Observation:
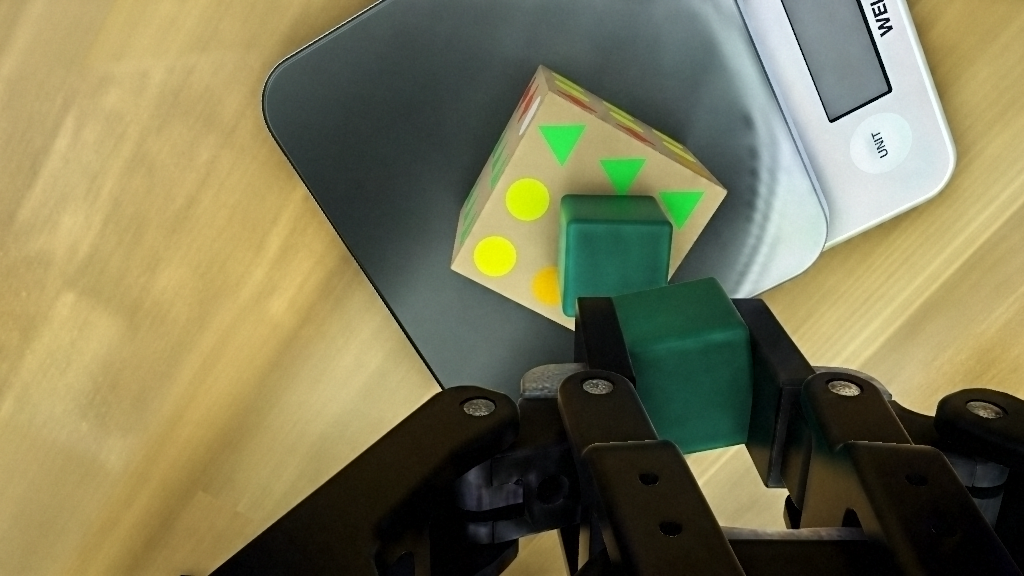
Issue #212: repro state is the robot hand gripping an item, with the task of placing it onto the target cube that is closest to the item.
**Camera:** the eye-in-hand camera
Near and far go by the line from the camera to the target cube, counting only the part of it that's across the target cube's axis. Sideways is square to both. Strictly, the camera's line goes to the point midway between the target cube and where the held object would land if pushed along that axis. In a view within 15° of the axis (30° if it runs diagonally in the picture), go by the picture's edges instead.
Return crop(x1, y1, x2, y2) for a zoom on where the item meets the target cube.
crop(540, 170, 790, 420)
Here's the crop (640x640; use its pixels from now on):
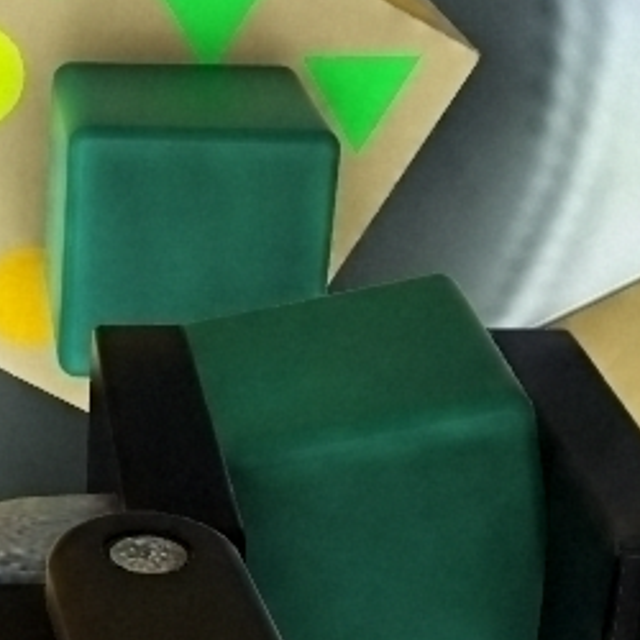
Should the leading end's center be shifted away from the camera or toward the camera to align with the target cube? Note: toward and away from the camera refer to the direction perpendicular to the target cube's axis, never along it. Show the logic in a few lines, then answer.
Leading end at [319, 431], target cube at [198, 263]
Gap along the axis ≈ 26.8 mm
Pushed straight on, it lands at [268, 308]
Its miss has a component of 67.3 px away from the camera
Scale that way ≈ 9.6 px/mm
Offset = 67.3 / 9.6 = 7.0 mm
Answer: toward
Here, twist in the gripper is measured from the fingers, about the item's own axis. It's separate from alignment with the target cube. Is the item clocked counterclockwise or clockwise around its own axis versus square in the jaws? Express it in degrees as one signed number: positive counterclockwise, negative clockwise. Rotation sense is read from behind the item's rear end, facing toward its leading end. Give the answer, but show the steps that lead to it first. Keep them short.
Across its leading end, its midline runs from [169, 460] to [471, 401]
Square in the fingers, that would run from [166, 429] to [471, 432]
So it's rolled about 13° counterclockwise
Answer: 13
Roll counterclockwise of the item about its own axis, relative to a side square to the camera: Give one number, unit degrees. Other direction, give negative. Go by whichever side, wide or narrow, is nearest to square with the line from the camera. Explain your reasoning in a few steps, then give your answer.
Across its leading end, its midline runs from [169, 460] to [471, 401]
Square to the camera, that would run from [175, 483] to [466, 378]
So it's rolled about 10° clockwise
Answer: -10
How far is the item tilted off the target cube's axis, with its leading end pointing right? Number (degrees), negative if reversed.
1
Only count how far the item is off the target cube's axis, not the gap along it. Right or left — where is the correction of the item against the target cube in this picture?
Left
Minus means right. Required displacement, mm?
4.6 mm
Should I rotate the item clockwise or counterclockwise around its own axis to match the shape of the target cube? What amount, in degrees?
clockwise, 14°
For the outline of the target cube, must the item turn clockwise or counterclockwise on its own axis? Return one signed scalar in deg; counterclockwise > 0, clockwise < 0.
-14
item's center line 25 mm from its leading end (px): [378, 584]
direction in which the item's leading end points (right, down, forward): [0.01, -0.39, 0.92]
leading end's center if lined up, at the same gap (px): [240, 380]
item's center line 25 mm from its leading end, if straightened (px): [382, 582]
